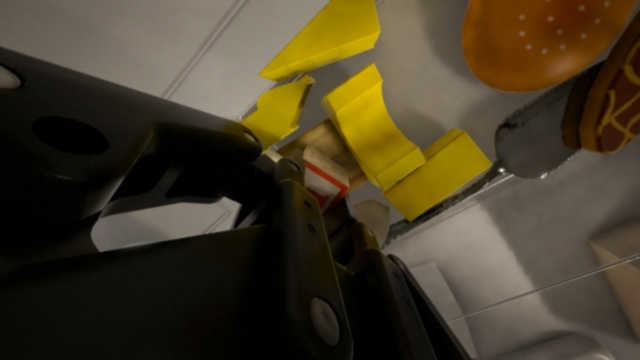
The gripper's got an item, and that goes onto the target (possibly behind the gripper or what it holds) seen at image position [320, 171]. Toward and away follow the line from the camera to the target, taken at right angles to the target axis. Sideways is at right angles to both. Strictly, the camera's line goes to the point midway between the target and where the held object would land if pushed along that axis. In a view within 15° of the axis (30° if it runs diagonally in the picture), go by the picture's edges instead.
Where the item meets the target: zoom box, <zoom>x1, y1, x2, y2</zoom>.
<zoom>240, 50, 460, 270</zoom>
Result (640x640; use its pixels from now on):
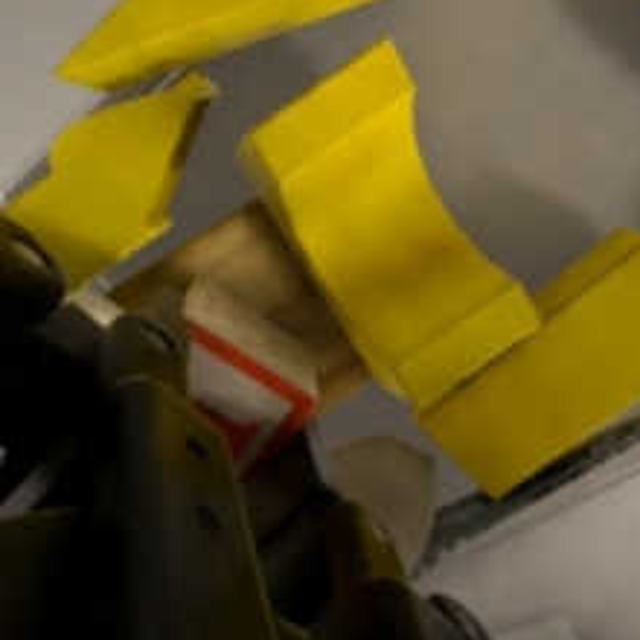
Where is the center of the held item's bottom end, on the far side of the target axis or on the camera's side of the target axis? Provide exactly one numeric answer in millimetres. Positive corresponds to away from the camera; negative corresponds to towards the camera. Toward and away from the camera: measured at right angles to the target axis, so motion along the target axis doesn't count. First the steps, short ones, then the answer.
Leading end at [219, 363], target at [234, 353]
Gap along the axis ≈ 3.0 mm
Pushed straight on, it lands at [221, 359]
Its miss has a component of 10.1 px away from the camera
Scale that way ≈ 3.95 px/mm
Offset = 10.1 / 3.95 = 2.6 mm
Answer: +2.6
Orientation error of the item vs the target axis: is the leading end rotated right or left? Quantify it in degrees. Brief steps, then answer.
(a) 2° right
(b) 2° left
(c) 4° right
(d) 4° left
Leading end at [219, 363]
30 mm back along its center line: [208, 417]
If it were straight, that would be at [197, 416]
The difference has a component of 10.3 px right
At about 5.32 px/mm, that's 10.3 / 5.32 = 1.9 mm
Its rear end leans asin(1.9 / 30) = 4° that way, so its leading end points left
Answer: d
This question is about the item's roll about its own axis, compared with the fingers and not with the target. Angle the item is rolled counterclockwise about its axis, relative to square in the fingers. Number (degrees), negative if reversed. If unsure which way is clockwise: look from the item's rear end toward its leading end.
+10
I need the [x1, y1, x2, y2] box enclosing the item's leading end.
[131, 274, 310, 443]
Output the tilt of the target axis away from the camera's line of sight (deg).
20°
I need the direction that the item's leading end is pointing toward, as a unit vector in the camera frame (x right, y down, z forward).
[0.05, -0.36, 0.93]
